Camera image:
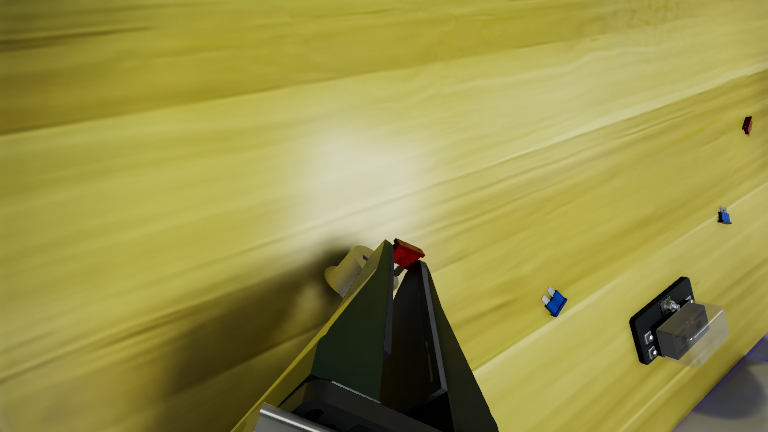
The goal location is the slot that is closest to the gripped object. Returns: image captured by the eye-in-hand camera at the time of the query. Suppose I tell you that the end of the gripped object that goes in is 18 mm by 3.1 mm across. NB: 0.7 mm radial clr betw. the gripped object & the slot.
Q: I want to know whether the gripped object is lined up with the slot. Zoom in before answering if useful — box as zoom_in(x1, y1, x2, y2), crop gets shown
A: zoom_in(330, 220, 440, 330)
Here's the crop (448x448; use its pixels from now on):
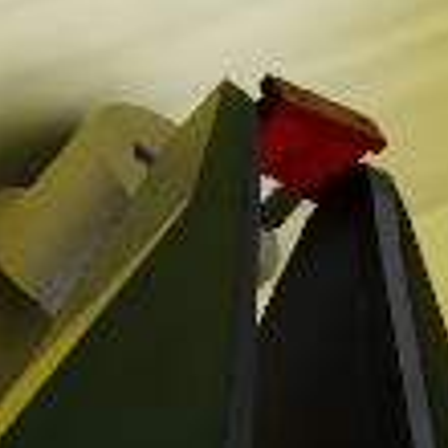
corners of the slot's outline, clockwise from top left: (134, 141), (242, 212), (245, 230), (134, 158)
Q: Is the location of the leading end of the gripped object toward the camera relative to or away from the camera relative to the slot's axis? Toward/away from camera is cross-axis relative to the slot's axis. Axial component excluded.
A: toward
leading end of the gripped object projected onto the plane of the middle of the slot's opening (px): (203, 251)
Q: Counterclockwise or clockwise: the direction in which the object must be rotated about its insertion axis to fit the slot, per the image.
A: clockwise
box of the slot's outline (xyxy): [134, 141, 245, 230]
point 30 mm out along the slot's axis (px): (331, 29)
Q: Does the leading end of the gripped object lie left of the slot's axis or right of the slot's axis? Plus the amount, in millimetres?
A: right, 7.2 mm
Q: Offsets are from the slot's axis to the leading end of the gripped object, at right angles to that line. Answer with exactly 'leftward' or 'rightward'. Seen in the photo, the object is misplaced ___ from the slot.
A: rightward
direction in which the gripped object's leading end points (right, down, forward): [-0.60, 0.75, 0.29]
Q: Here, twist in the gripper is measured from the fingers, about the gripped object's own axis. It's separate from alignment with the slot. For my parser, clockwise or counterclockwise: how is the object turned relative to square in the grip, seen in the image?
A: counterclockwise
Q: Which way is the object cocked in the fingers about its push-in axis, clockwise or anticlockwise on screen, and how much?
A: anticlockwise, 21°
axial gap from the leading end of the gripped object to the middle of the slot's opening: 6.2 mm
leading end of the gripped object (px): (234, 218)
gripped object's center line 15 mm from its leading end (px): (307, 134)
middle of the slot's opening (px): (190, 186)
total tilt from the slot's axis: 3 deg
